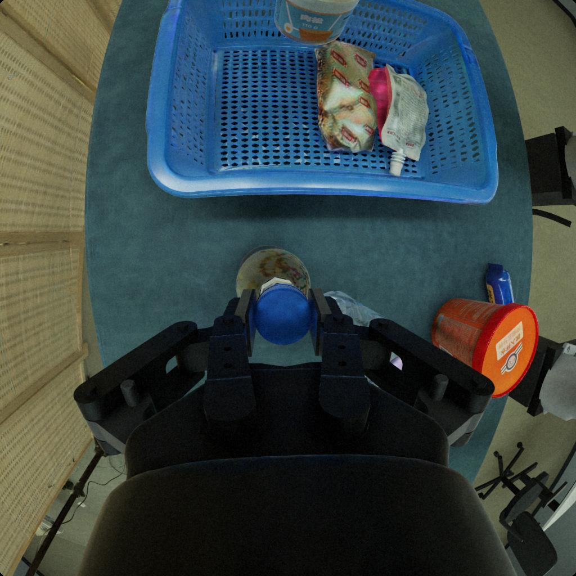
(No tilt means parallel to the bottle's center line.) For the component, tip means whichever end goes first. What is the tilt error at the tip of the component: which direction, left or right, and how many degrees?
Right, 5°
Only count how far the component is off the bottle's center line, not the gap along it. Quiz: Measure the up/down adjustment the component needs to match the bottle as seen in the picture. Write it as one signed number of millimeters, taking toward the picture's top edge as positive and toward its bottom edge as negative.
+2.9 mm
